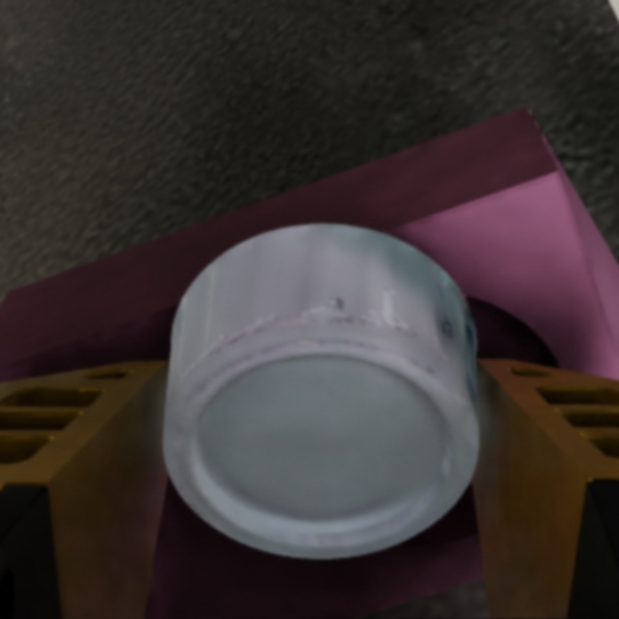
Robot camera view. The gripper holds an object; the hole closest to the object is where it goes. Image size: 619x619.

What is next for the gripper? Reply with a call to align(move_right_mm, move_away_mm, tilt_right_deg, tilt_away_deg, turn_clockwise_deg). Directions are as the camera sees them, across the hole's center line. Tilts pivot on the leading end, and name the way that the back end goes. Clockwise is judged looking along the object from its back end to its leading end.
align(14.5, 19.5, 1, -9, 0)
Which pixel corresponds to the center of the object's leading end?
[325, 347]
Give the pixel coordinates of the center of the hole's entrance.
[419, 424]
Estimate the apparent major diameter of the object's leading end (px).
303 px
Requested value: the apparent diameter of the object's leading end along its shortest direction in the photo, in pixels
235 px
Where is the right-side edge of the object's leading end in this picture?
[476, 341]
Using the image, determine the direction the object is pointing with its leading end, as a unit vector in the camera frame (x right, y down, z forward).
[-0.03, -0.53, 0.85]
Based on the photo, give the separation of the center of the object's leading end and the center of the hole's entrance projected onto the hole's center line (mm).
6.8 mm
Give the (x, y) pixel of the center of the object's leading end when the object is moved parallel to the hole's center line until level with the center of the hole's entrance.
[326, 325]
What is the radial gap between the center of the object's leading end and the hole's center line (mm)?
24.3 mm
